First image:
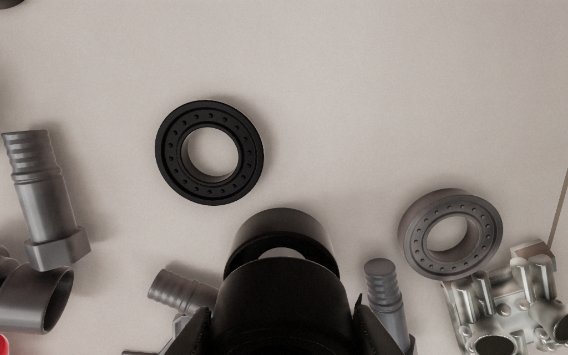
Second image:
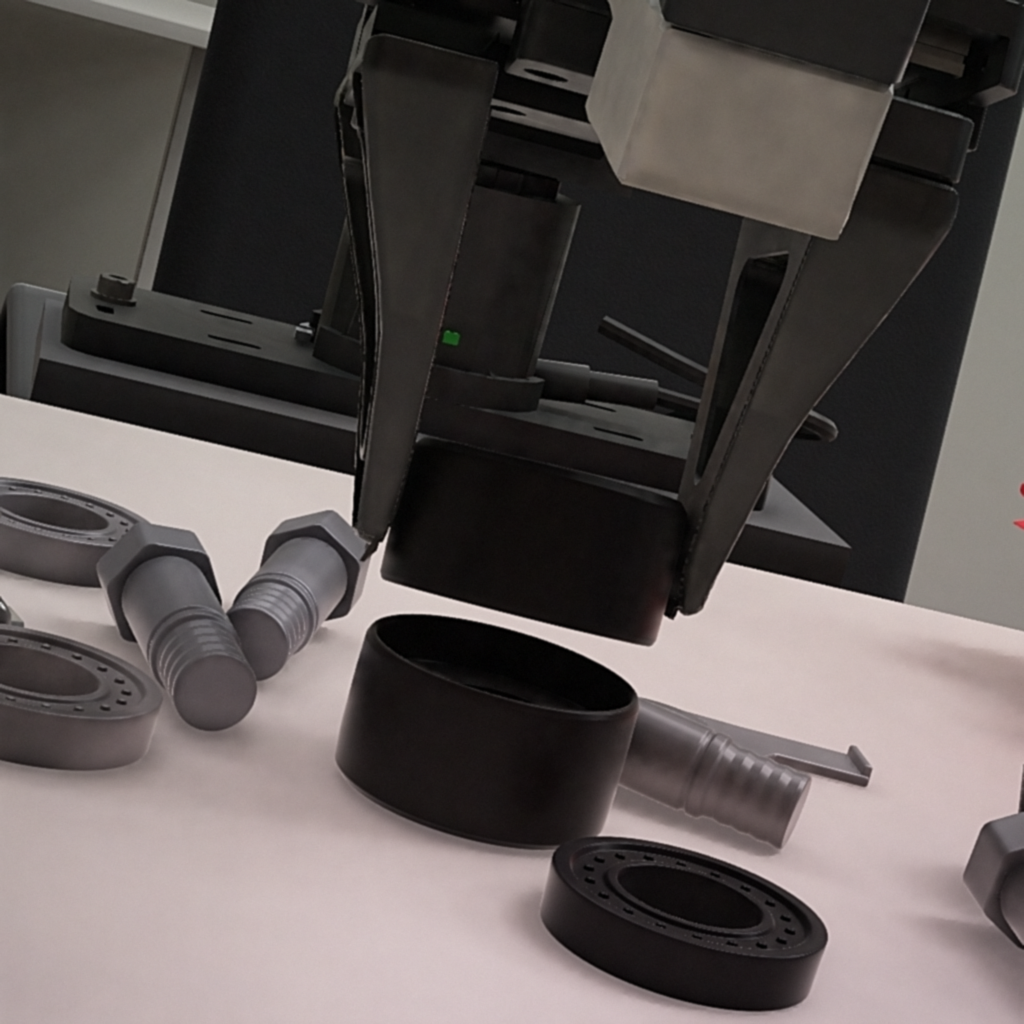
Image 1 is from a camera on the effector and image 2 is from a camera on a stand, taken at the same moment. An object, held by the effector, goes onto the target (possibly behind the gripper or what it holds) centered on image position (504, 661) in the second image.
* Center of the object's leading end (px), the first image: x=282, y=300
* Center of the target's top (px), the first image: x=281, y=285
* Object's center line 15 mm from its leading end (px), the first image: x=281, y=342
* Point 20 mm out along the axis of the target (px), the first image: x=281, y=327
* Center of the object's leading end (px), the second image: x=516, y=613
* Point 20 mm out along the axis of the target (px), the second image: x=538, y=541
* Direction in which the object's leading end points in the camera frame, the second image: [-0.24, 0.97, -0.02]
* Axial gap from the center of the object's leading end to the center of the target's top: 8.0 mm
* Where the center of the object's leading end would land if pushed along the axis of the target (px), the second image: x=502, y=660
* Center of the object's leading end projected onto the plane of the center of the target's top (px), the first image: x=282, y=284

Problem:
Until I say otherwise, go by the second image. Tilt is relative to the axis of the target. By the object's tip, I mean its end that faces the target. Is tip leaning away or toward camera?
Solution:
toward

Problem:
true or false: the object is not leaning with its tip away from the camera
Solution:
true

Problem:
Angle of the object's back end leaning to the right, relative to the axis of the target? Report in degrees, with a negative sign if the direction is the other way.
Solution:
-1

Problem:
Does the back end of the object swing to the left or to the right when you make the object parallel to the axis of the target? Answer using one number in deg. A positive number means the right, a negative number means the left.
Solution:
1
